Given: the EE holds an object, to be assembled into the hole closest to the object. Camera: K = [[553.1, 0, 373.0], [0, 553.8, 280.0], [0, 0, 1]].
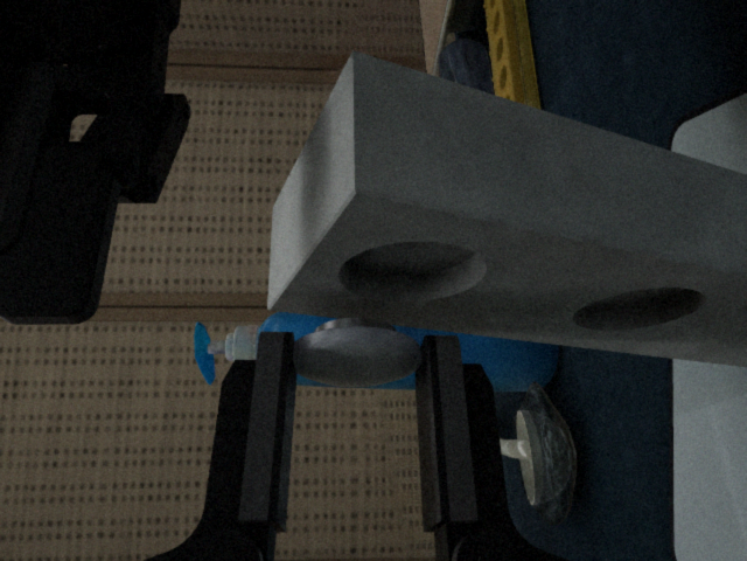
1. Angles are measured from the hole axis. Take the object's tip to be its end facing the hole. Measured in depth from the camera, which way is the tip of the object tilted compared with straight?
Away from the camera

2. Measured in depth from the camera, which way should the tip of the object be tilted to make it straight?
Toward the camera

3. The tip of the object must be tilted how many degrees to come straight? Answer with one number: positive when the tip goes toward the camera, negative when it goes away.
+4°

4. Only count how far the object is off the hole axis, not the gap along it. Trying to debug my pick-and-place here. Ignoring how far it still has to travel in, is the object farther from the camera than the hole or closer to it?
Farther

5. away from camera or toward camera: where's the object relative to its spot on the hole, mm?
away from camera, 17.5 mm

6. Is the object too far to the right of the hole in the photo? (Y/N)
N

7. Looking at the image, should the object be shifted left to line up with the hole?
No
